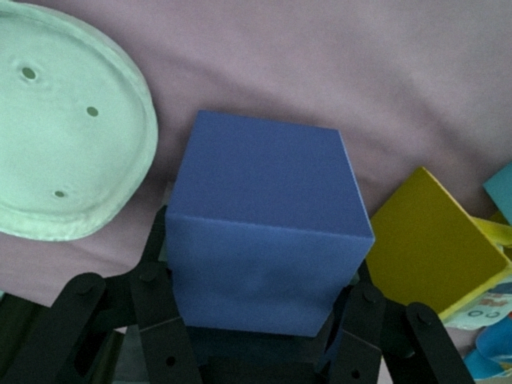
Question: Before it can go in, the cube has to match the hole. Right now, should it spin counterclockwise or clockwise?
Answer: counterclockwise

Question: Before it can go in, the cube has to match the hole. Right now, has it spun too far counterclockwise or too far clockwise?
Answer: clockwise

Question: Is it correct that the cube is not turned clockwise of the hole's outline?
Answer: No

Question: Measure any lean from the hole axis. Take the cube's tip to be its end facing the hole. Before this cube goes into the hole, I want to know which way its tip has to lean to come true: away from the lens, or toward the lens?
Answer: Away from the lens

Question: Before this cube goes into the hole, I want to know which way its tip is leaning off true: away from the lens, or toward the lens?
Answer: Toward the lens

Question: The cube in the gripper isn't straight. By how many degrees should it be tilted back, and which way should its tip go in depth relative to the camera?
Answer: 3°, tip away from the camera
